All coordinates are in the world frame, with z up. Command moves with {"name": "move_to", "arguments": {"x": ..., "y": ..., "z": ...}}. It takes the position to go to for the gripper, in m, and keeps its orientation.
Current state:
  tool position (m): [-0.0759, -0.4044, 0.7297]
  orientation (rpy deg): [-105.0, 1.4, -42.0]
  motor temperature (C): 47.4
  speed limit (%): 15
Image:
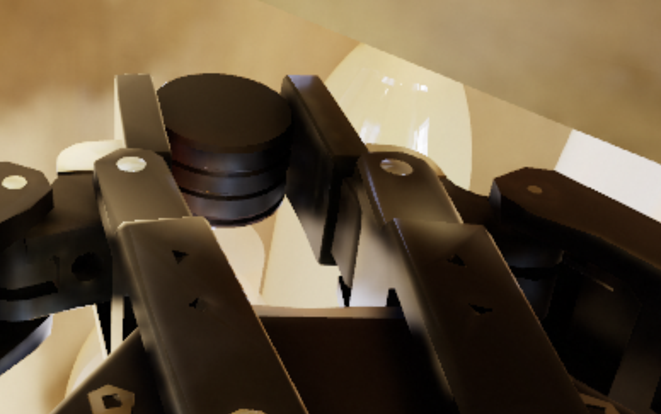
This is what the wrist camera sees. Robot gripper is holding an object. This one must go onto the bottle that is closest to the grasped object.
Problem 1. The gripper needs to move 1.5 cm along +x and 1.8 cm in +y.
{"name": "move_to", "arguments": {"x": -0.0609, "y": -0.3864, "z": 0.7297}}
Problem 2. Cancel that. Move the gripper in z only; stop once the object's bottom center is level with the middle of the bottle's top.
{"name": "move_to", "arguments": {"x": -0.0759, "y": -0.4044, "z": 0.7146}}
